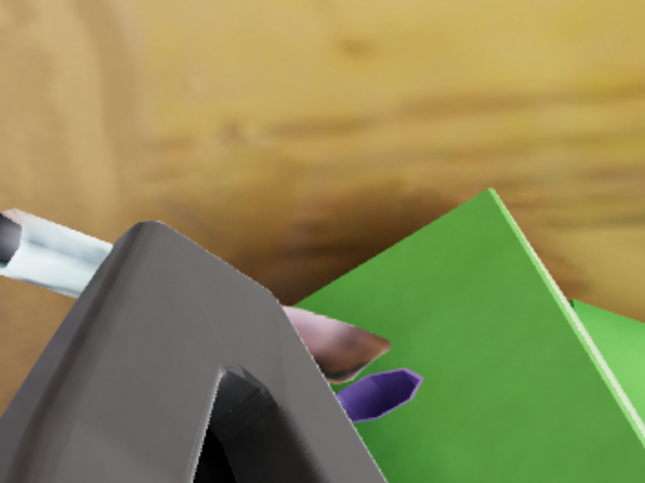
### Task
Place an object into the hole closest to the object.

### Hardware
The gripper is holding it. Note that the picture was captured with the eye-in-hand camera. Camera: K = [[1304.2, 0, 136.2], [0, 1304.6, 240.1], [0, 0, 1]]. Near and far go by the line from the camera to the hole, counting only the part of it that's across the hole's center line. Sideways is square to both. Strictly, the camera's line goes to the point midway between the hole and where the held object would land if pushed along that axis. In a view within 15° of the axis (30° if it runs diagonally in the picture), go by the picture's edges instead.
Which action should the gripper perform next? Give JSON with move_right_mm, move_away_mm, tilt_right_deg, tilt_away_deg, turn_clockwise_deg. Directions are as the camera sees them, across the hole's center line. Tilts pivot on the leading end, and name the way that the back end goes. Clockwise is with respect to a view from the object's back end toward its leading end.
{"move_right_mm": -1.6, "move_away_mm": -0.7, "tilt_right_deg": 19, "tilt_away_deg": 7, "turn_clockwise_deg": 0}
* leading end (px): [369, 366]
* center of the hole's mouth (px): [372, 396]
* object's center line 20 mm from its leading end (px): [216, 313]
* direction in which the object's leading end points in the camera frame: [0.74, 0.27, 0.62]
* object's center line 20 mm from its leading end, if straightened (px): [257, 236]
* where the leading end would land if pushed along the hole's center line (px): [382, 381]
